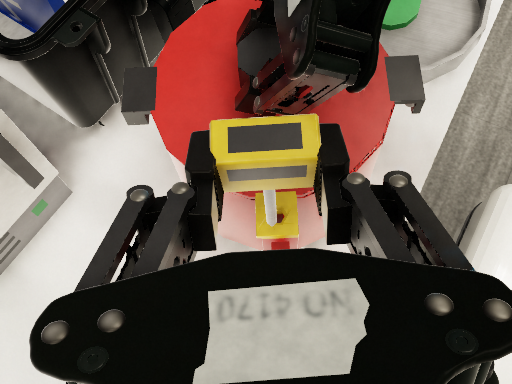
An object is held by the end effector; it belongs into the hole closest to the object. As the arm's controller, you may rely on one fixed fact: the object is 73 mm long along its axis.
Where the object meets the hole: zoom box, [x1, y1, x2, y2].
[220, 180, 330, 290]
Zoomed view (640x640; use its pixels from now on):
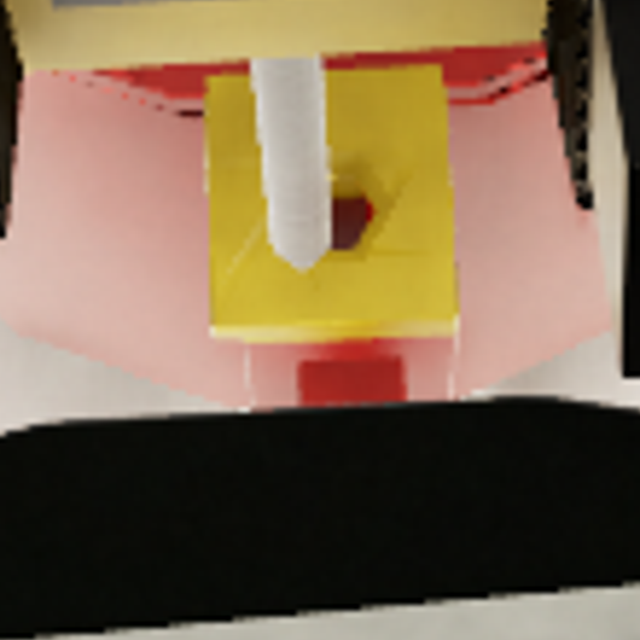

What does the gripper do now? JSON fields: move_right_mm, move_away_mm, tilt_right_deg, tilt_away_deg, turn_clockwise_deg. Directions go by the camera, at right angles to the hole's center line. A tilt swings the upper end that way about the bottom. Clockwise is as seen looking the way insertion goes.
{"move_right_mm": 2.0, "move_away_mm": 9.8, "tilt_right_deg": 0, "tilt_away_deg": 0, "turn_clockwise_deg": 0}

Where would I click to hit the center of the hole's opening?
x=329, y=205

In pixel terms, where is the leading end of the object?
x=303, y=259

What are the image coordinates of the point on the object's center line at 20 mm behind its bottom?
x=294, y=155

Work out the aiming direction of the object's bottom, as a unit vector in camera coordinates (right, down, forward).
[0.05, 0.37, 0.93]

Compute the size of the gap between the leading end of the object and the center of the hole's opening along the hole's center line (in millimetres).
16.7 mm

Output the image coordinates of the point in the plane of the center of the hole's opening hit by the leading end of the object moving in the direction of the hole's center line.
x=307, y=334
